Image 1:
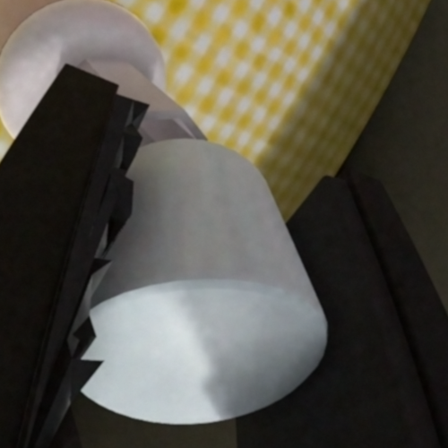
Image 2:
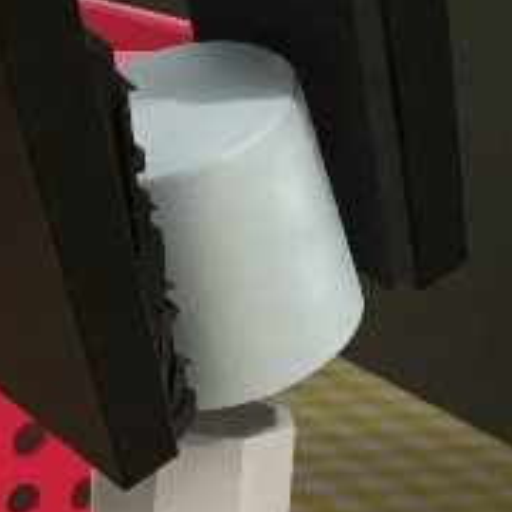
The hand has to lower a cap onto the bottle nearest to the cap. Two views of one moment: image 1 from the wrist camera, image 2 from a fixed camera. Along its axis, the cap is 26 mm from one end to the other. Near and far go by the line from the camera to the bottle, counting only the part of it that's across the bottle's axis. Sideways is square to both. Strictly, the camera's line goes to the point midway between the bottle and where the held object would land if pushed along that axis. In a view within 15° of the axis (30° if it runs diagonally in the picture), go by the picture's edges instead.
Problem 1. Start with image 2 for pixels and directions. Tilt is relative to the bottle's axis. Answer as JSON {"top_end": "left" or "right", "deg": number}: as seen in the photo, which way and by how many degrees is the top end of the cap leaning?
{"top_end": "left", "deg": 19}

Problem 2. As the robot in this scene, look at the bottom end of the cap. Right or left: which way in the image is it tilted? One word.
right

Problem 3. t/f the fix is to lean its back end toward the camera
false

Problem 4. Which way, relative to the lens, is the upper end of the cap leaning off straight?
Toward the lens

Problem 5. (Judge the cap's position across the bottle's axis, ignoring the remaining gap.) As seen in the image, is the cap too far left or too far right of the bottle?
Too far right

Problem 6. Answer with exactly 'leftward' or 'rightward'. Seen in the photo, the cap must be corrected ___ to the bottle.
leftward

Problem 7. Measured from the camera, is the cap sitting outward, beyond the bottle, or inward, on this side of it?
Inward
